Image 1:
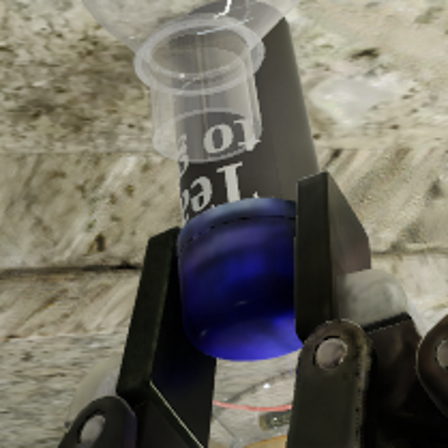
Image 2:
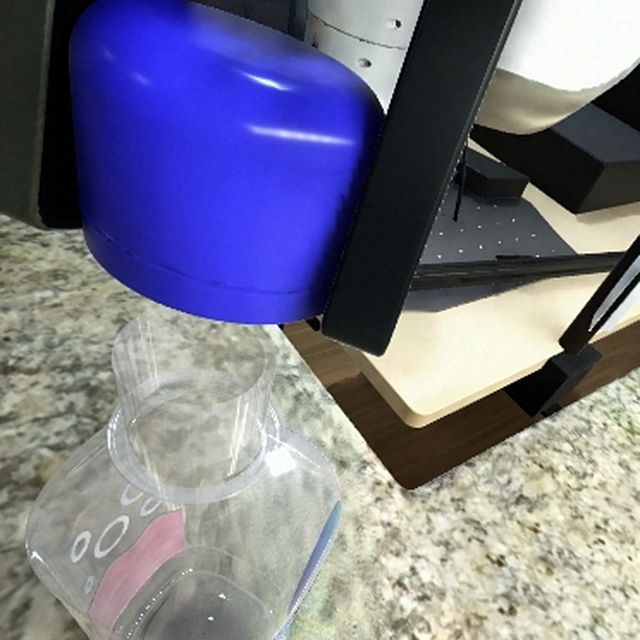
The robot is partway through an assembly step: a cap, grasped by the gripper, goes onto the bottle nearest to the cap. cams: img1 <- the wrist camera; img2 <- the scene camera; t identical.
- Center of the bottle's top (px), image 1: [208, 136]
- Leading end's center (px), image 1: [249, 235]
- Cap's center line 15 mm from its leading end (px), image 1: [258, 308]
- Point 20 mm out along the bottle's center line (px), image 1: [217, 222]
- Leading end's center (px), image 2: [230, 247]
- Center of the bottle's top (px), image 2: [198, 353]
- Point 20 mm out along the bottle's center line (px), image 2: [197, 246]
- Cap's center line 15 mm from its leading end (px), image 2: [245, 110]
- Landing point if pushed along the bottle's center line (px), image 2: [223, 377]
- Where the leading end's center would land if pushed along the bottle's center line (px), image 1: [235, 133]
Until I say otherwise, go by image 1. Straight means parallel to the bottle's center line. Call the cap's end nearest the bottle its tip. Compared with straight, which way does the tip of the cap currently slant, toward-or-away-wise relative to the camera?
Away from the camera
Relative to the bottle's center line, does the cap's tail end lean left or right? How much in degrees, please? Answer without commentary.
Left, 1 degree
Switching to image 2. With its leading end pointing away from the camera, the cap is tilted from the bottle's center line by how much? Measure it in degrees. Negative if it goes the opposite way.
-5
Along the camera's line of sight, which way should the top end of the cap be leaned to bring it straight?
Toward the camera
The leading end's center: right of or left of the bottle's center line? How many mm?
Right, 4.0 mm
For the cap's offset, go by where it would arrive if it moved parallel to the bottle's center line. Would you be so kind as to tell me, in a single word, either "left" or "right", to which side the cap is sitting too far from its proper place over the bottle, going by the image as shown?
right
